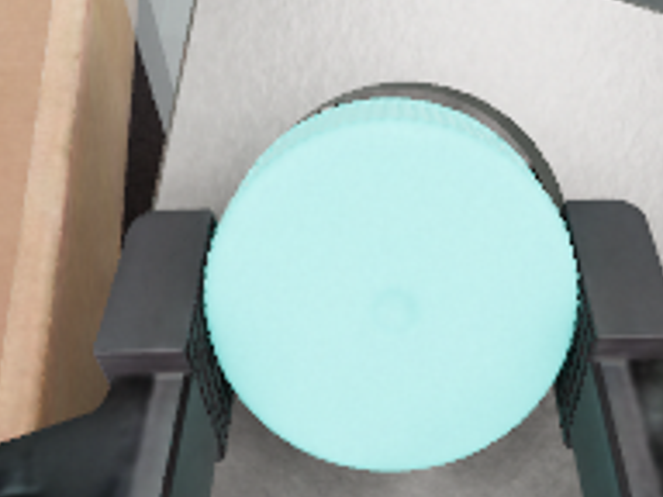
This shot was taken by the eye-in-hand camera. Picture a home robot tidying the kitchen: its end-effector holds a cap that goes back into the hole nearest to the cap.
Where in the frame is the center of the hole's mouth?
(409,254)
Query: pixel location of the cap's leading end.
(391,271)
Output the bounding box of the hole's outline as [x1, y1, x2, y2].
[239, 81, 570, 414]
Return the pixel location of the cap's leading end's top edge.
(390,98)
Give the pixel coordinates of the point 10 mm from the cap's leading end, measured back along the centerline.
(393,302)
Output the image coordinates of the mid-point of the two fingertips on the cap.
(391,291)
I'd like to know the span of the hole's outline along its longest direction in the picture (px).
334
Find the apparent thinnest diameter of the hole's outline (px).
329
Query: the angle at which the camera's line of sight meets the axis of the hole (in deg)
8
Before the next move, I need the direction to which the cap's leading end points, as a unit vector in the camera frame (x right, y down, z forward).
[-0.05, -0.35, 0.93]
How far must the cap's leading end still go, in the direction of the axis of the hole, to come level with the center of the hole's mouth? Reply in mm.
Unclear when looking along the axis: probably 5 to 16 mm. A look from the side would help.
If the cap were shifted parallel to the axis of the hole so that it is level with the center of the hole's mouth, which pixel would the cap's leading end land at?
(383,259)
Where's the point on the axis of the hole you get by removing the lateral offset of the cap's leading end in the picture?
(421,266)
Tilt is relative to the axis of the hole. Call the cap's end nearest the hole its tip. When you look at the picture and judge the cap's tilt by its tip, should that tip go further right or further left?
The tip should go further left.
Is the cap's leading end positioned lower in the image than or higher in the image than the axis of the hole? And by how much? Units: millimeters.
0.6 mm lower
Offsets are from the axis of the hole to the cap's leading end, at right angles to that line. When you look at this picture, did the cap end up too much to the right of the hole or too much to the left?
left
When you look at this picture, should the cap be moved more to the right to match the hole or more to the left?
right
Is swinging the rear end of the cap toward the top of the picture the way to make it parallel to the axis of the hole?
yes
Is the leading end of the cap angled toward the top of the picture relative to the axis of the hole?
yes
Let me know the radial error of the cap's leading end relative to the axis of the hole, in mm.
3.2
